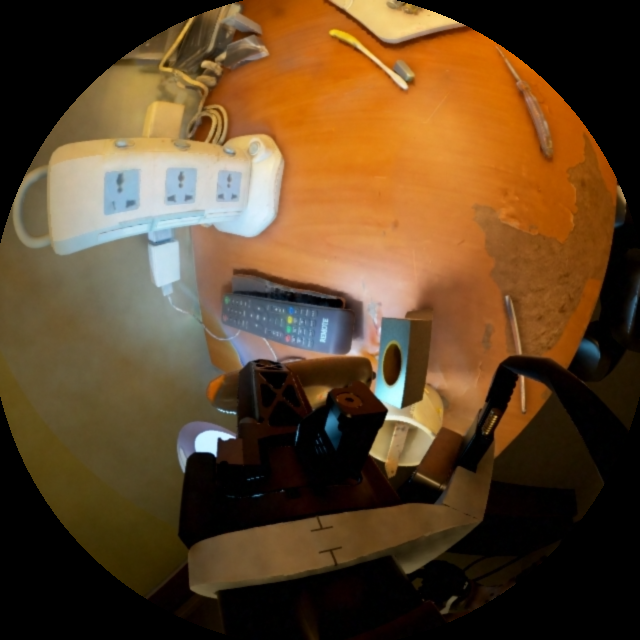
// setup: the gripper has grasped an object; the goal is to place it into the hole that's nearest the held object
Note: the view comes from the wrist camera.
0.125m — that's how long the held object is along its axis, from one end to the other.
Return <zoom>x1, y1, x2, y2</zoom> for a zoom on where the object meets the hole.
<zoom>210, 280, 450, 520</zoom>
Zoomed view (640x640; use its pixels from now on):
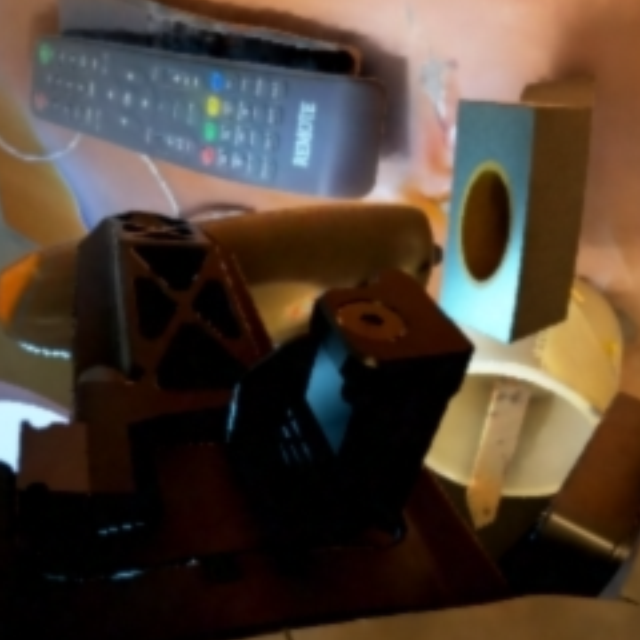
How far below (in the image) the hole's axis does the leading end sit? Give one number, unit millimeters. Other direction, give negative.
5.7
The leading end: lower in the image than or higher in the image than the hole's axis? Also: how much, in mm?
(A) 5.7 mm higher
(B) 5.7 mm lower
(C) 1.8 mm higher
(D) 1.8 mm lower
B
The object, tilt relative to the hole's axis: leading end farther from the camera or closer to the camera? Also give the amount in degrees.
0°
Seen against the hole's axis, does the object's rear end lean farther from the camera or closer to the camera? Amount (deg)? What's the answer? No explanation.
0°
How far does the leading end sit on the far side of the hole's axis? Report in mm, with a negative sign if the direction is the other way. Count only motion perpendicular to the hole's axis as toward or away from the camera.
-0.6
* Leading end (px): (436, 254)
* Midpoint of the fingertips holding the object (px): (136, 276)
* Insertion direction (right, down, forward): [0.86, 0.02, 0.51]
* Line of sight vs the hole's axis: 42°
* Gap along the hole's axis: 24.7 mm
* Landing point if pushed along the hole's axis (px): (489, 243)
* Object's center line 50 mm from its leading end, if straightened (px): (294, 278)
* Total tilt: 0°
